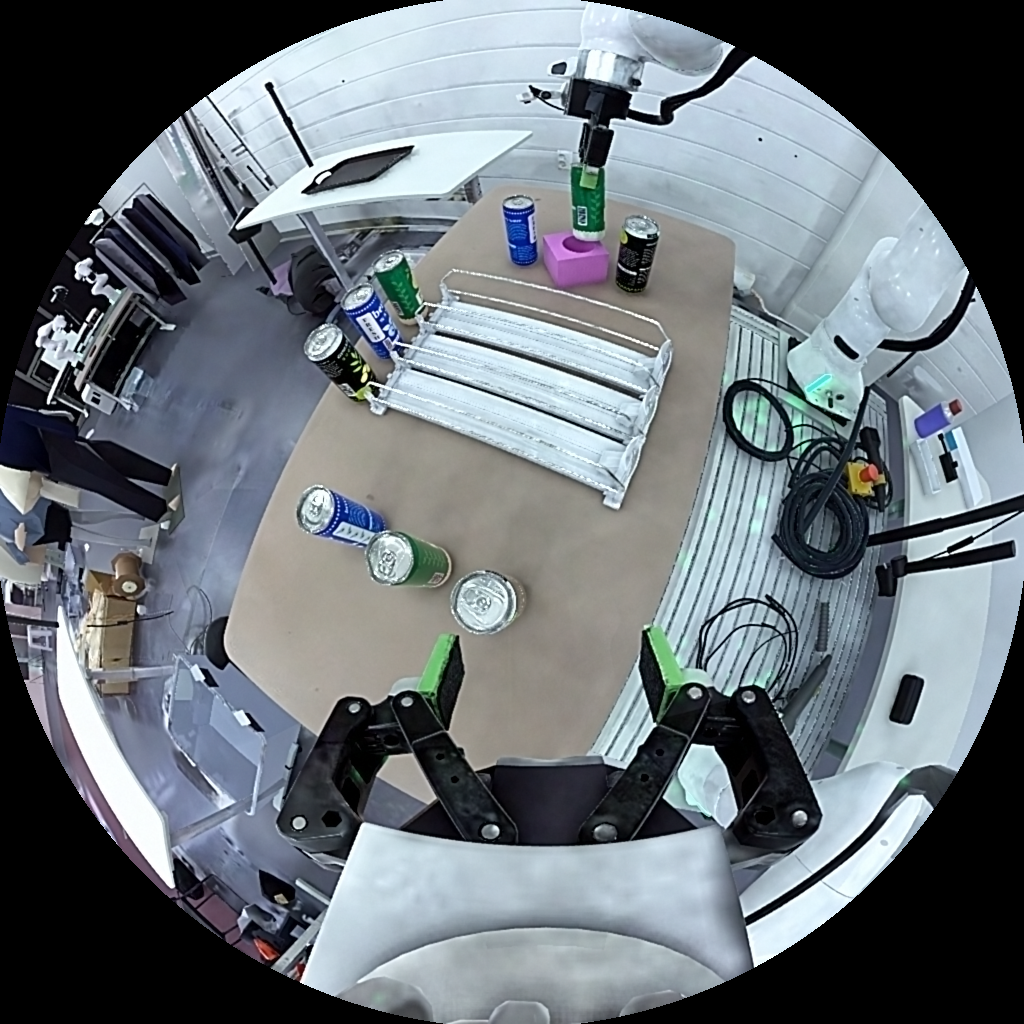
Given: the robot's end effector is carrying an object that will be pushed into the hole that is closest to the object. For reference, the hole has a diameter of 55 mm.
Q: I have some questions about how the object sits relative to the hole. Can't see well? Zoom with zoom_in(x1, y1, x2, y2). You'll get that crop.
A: zoom_in(530, 150, 640, 260)
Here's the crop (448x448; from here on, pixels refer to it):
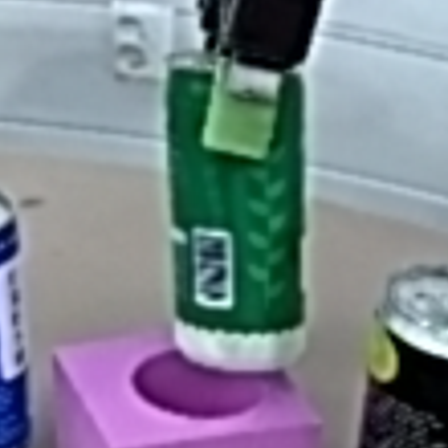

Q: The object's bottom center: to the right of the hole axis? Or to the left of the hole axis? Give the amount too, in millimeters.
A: Right, 16.1 mm

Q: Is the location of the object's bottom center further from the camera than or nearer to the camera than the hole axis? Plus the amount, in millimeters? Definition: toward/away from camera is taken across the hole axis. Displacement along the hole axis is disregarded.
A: Unclear from this view: probably between 4.0 mm further and 17.0 mm further. I'd look again from closer, or from another side.

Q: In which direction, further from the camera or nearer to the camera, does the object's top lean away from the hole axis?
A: Further

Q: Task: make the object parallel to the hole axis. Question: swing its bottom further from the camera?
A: Yes

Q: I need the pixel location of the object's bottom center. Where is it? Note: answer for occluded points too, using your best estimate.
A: (240, 353)

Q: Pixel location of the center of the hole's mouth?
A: (199, 382)

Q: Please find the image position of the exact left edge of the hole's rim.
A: (131, 377)

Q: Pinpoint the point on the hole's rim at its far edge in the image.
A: (201, 348)

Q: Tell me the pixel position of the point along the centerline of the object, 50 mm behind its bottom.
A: (239, 244)

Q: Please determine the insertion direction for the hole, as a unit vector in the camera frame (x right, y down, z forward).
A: [0.11, 0.21, 0.97]

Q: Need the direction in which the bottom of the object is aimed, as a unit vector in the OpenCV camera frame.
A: [0.12, 0.44, 0.89]

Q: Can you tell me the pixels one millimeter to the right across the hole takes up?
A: 2.5

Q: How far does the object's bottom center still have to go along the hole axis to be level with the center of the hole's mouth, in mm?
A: 12.0 mm

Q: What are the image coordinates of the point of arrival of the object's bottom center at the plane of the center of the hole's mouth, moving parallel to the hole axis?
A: (239, 375)
